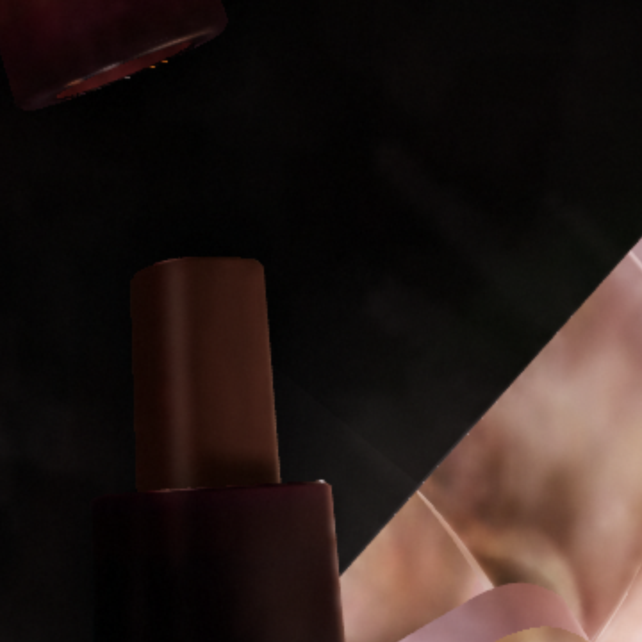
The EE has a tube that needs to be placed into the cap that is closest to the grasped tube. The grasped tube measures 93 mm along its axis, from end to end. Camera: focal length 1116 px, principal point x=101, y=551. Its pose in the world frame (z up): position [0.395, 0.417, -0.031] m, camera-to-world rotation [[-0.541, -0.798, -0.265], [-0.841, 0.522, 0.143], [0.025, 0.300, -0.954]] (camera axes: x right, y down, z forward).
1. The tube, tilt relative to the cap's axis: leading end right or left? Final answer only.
right
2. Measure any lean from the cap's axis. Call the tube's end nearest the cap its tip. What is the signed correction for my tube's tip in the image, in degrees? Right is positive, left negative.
-15°
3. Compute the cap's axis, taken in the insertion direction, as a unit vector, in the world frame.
[0.98, -0.21, 0.00]
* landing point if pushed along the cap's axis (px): x=127, y=65
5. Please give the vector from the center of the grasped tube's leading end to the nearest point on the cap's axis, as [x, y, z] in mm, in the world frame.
[0.0, 0.2, -3.3]
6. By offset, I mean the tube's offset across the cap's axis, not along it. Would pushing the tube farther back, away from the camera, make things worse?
No
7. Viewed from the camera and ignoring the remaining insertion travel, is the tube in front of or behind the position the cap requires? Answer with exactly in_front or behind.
in_front
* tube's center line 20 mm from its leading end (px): x=209, y=497
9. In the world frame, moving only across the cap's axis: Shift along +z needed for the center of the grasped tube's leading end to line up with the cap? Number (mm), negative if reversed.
-3.3
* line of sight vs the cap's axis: 85 deg
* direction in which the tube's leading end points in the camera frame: [-0.06, -1.00, -0.04]
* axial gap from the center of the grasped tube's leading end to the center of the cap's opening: 17.5 mm
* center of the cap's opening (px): x=123, y=70
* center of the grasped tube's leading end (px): x=195, y=269
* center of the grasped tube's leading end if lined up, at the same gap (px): x=189, y=267
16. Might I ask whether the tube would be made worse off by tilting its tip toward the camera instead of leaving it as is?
No
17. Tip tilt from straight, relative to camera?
17° away from the camera.
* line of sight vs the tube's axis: 79 deg
